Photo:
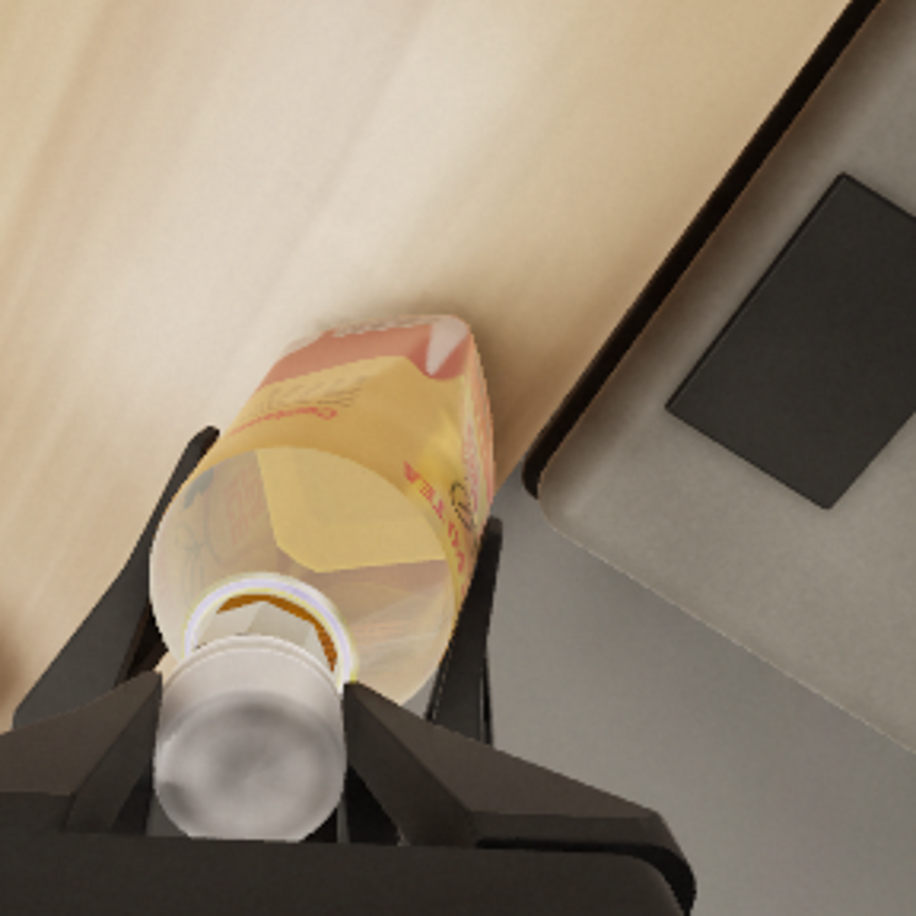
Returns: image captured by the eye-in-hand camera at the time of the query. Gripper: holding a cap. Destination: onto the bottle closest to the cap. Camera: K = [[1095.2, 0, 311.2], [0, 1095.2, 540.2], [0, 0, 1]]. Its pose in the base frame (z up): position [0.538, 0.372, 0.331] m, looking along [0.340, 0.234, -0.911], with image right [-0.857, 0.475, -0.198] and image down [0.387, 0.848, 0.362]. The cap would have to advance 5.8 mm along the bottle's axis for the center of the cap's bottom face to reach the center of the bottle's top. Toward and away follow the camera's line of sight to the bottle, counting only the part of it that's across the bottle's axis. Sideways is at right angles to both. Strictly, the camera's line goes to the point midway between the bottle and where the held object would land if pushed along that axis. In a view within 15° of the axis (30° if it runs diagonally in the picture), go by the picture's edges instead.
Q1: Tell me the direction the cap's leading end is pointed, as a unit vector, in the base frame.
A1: [0.23, -0.12, -0.97]
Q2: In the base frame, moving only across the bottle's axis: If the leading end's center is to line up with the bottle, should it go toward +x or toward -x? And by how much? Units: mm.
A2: +x, 1.7 mm
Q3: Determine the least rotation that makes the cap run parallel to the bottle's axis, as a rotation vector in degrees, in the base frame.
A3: [7, 13, 0]
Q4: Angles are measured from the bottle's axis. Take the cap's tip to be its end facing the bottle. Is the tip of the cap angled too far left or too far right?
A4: Too far left
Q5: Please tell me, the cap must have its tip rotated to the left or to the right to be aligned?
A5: To the right.
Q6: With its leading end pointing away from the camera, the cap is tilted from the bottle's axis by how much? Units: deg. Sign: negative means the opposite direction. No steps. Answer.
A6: 7
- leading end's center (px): (249, 719)
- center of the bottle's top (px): (245, 698)
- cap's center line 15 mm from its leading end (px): (250, 772)
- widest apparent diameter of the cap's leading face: 189 px
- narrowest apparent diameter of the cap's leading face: 164 px
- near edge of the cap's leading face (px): (286, 640)
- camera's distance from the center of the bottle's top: 18.2 cm
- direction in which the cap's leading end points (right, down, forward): [-0.06, -0.36, 0.93]
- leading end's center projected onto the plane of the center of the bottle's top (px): (258, 701)
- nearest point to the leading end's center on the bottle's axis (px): (236, 716)
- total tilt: 15°
